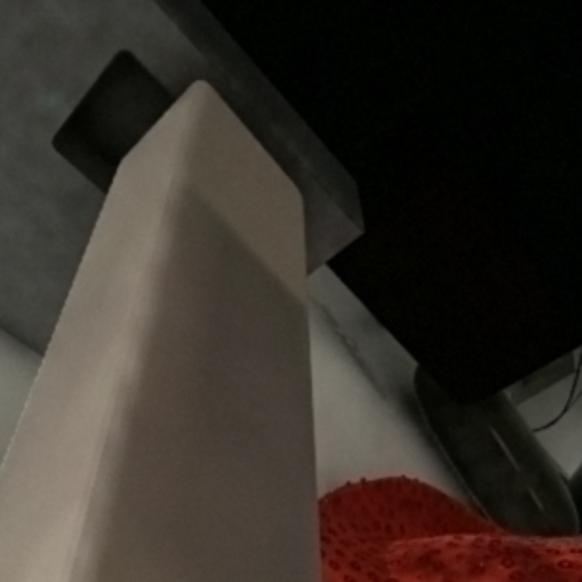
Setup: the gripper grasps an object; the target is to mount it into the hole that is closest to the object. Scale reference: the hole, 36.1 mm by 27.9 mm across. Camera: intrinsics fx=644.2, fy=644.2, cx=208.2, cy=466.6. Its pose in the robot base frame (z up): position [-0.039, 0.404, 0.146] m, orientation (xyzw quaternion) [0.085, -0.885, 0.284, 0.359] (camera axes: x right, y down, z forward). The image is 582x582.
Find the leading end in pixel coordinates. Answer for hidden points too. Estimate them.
(213, 177)
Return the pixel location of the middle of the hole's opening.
(147, 157)
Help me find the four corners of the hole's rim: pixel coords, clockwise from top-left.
(123, 44), (246, 171), (167, 248), (48, 143)
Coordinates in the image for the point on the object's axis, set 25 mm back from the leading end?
(203, 231)
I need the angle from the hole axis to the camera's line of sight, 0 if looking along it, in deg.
25
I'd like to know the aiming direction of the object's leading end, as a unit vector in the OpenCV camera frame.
[0.08, -0.73, 0.67]
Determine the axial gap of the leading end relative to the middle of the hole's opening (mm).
5.4
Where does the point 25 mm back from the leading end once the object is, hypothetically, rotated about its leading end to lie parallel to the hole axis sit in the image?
(204, 234)
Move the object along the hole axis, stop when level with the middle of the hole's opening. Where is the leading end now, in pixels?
(214, 166)
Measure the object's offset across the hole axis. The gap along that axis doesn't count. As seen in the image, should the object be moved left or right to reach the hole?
Left
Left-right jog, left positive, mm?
15.3 mm
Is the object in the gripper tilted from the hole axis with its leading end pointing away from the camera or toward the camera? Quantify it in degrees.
1° away
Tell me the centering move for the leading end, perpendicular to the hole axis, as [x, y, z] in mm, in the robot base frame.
[12.1, -2.1, -9.6]
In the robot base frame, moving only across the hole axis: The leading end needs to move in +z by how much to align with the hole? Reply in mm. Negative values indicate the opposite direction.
-9.6
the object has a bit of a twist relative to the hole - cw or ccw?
cw
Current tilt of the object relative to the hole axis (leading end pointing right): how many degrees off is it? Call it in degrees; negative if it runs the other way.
+1
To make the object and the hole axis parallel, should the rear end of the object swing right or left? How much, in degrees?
1° right
